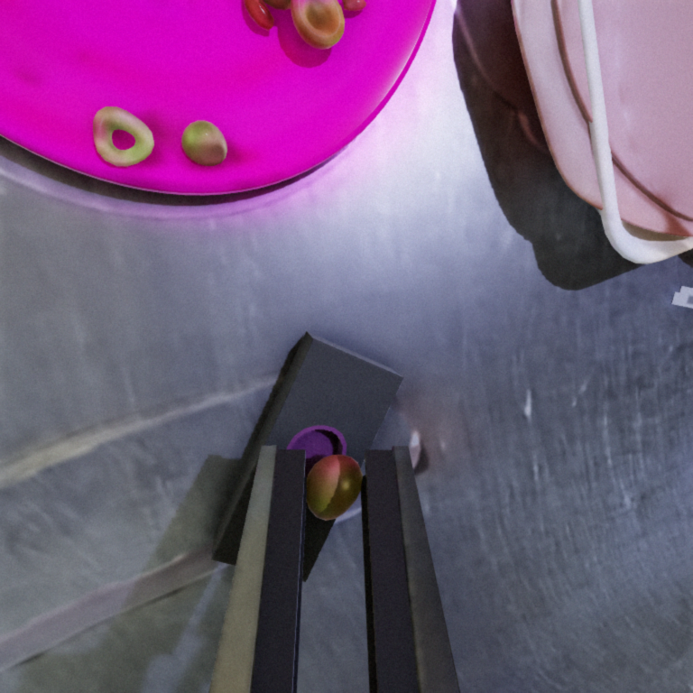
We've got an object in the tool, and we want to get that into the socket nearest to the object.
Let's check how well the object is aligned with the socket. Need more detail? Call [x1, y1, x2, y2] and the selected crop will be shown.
[220, 380, 380, 540]
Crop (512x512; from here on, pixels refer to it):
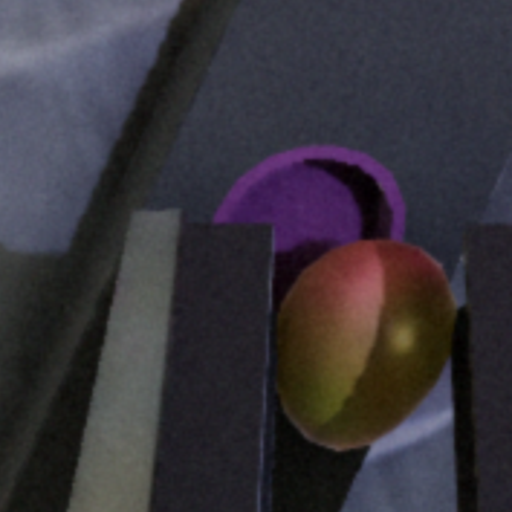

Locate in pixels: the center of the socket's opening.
[305, 252]

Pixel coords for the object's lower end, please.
[359, 331]

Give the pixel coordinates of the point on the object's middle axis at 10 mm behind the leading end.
[381, 382]

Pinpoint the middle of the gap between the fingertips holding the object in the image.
[367, 295]

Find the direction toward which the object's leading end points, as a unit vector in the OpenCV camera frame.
[-0.23, -0.13, 0.96]

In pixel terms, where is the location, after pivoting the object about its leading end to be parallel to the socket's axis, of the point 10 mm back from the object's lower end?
[382, 388]

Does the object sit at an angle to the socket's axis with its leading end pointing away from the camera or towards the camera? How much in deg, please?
away, 3.6 degrees

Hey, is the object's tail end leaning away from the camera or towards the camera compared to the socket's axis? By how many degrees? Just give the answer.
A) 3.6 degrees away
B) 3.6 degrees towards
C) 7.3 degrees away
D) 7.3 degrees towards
B
